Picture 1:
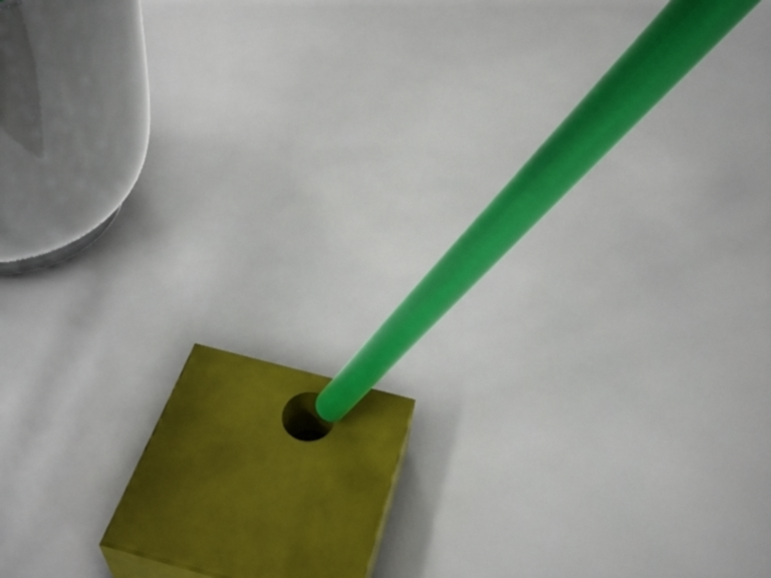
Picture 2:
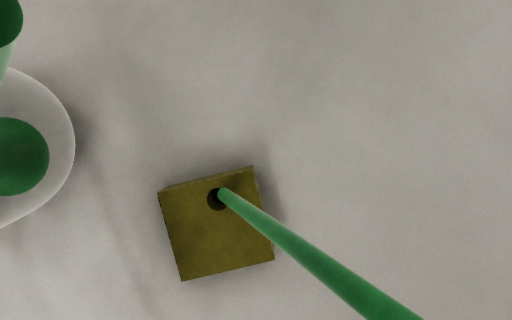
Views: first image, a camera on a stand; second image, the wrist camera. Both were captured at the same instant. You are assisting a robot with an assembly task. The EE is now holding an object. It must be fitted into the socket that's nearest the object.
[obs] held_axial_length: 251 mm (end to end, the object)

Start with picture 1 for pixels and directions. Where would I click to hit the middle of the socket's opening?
[309, 416]
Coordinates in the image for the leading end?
[331, 405]
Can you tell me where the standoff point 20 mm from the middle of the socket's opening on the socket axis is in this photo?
[308, 369]
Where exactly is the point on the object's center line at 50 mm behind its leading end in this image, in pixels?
[412, 320]
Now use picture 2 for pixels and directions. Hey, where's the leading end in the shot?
[223, 194]
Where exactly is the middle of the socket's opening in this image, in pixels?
[217, 199]
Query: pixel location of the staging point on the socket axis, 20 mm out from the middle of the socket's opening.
[213, 207]
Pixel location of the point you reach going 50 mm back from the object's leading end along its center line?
[252, 215]
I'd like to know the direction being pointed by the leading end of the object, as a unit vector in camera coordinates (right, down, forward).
[-0.33, -0.11, 0.94]
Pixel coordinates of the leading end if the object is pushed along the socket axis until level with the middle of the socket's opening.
[224, 193]
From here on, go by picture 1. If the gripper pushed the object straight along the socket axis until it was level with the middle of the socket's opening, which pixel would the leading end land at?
[330, 412]
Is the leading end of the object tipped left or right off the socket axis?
left
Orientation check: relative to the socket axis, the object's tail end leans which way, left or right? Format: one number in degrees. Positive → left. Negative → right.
-17
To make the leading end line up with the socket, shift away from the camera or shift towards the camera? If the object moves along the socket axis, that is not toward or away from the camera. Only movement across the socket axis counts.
towards
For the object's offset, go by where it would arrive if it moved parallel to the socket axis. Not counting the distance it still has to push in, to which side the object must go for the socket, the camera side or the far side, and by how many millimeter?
To the camera side, 1.0 mm.
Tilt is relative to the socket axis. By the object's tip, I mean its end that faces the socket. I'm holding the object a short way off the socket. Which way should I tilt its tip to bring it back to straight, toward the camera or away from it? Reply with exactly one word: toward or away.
toward
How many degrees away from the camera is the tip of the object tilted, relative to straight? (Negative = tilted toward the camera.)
11°
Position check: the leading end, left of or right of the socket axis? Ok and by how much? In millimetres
right, 5.1 mm
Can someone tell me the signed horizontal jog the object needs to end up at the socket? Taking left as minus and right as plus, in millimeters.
-5.1 mm
